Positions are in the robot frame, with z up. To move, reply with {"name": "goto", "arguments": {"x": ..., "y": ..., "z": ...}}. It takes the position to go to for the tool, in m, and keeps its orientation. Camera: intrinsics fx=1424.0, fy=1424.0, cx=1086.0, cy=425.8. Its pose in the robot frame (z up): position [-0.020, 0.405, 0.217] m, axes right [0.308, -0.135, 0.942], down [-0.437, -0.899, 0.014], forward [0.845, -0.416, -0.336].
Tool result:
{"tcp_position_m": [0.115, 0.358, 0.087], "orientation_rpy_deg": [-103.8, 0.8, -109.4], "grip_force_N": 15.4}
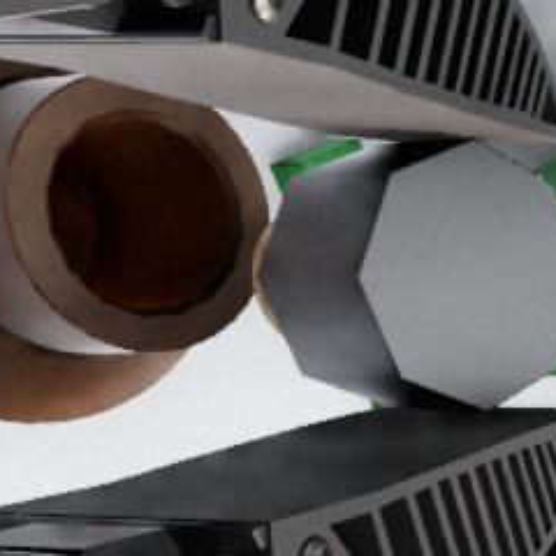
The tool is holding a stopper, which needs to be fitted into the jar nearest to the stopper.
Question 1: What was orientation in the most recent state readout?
[-103.8, 0.8, -109.4]
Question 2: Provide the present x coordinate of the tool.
0.115
